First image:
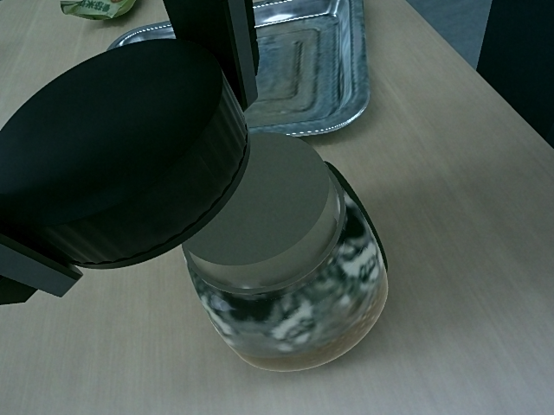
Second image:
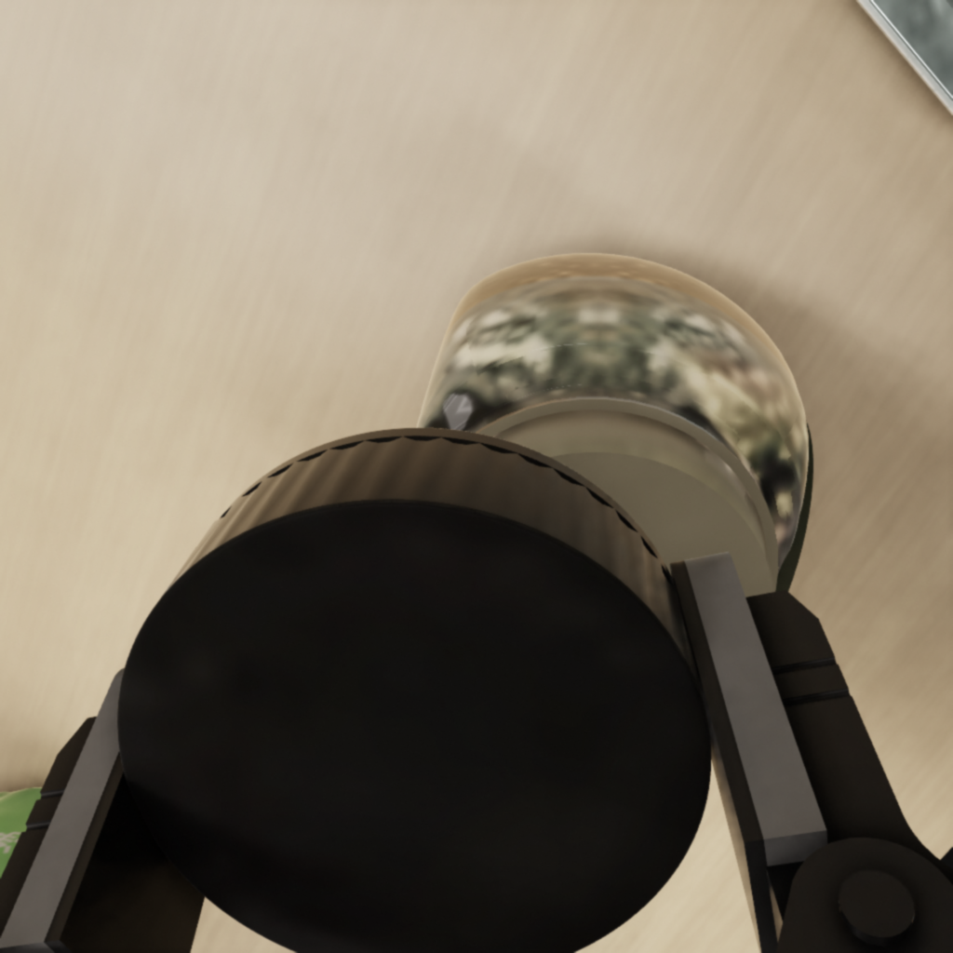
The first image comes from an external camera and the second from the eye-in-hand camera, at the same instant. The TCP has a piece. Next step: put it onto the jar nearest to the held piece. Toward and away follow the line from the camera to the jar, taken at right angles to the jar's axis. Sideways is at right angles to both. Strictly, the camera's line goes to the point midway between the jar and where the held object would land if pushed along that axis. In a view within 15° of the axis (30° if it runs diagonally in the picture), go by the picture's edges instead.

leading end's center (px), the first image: (144, 167)
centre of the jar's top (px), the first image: (247, 191)
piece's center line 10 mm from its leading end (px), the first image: (123, 142)
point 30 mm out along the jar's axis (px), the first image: (213, 125)
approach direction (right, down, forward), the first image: [0.24, 0.56, 0.80]
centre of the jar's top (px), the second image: (590, 619)
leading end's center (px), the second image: (431, 665)
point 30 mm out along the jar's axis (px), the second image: (603, 750)
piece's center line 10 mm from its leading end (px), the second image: (422, 715)
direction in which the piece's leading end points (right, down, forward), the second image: [0.06, -0.39, 0.92]
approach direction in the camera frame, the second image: [0.06, -0.39, 0.92]
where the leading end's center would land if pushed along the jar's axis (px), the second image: (450, 566)
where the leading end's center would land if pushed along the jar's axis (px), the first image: (184, 215)
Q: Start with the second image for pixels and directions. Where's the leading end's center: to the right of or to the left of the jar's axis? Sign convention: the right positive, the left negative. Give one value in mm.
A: -21.6
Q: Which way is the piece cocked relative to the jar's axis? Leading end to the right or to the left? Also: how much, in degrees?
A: 0°
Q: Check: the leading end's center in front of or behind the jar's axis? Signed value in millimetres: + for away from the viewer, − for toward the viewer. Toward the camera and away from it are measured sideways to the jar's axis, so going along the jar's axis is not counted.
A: -8.1
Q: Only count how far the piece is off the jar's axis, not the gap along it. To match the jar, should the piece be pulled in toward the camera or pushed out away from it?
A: Pushed out
